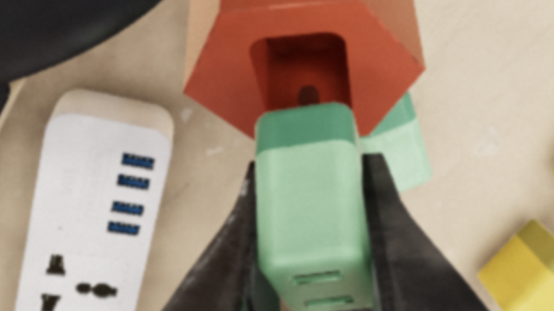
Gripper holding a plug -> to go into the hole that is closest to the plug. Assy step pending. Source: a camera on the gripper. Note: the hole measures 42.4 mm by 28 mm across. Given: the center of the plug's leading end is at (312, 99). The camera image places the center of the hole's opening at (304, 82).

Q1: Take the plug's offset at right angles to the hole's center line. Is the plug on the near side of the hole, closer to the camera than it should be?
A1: No
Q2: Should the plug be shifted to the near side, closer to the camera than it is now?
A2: Yes
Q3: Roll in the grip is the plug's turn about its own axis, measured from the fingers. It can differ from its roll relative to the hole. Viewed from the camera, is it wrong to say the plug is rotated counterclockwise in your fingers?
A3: No
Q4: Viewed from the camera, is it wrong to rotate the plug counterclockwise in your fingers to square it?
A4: Yes
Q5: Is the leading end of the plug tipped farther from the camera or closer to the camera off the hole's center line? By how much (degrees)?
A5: closer, 1°
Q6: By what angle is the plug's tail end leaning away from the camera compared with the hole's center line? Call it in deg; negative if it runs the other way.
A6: +1
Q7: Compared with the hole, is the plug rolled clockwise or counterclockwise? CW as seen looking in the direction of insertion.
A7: counterclockwise
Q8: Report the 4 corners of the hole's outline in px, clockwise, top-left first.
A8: (245, 39), (344, 30), (353, 118), (270, 126)
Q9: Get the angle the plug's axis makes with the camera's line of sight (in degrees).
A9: 53°
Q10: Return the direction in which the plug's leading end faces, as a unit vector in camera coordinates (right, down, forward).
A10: [-0.08, -0.84, 0.53]
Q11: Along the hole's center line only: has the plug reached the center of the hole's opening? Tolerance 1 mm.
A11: no
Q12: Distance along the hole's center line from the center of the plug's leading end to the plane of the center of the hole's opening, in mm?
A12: 4 mm
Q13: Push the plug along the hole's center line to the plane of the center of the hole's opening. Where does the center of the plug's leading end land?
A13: (311, 89)
